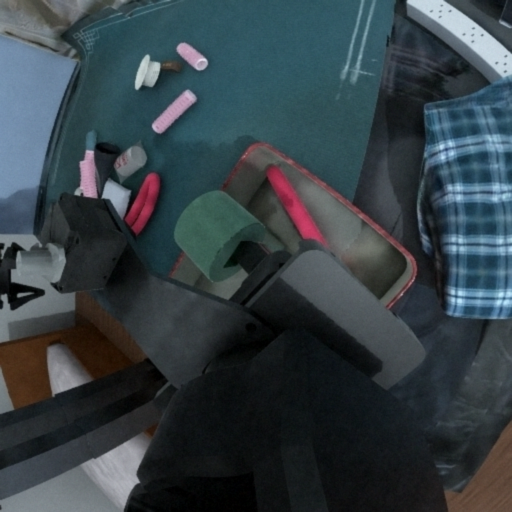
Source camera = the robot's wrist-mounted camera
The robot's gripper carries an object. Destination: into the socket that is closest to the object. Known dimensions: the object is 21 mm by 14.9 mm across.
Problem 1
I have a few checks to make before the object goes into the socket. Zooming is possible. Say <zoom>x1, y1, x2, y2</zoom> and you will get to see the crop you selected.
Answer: <zoom>190, 190, 290, 290</zoom>
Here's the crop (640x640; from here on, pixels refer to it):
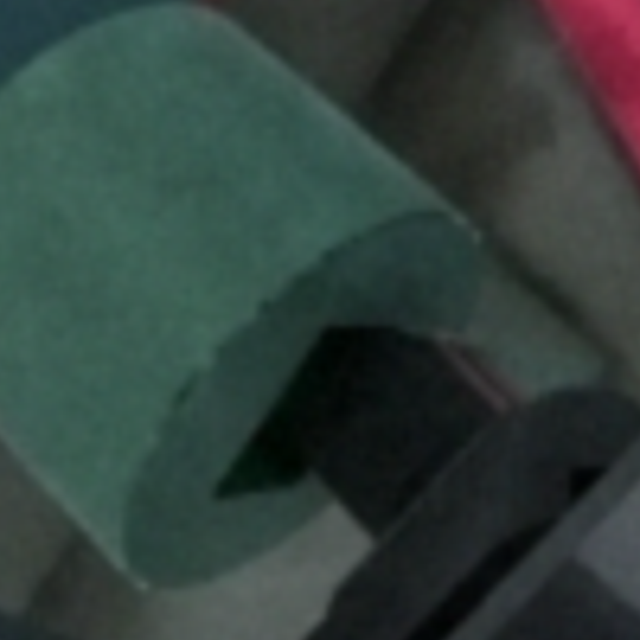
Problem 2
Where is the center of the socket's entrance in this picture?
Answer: (311, 411)
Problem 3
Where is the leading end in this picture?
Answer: (361, 368)
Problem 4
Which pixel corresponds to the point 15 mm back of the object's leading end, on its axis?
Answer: (443, 459)
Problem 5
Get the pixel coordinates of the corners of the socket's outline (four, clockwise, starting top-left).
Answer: (325, 325), (410, 325), (298, 486), (208, 500)
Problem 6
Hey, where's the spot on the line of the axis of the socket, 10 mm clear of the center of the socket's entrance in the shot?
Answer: (368, 467)
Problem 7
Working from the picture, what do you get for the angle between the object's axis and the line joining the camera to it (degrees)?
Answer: 69.0°
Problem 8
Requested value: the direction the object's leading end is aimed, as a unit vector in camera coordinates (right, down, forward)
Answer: [-0.64, -0.70, 0.31]
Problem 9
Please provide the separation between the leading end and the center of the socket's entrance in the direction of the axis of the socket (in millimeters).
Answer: 1.0 mm
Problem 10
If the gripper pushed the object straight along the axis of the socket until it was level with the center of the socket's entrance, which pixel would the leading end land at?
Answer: (355, 363)
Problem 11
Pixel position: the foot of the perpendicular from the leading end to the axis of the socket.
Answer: (317, 417)
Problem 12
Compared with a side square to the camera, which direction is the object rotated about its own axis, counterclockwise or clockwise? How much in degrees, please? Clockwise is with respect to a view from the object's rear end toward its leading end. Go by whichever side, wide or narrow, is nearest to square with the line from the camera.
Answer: Counterclockwise, 18.5°
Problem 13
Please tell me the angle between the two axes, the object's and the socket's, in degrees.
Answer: 4.6°
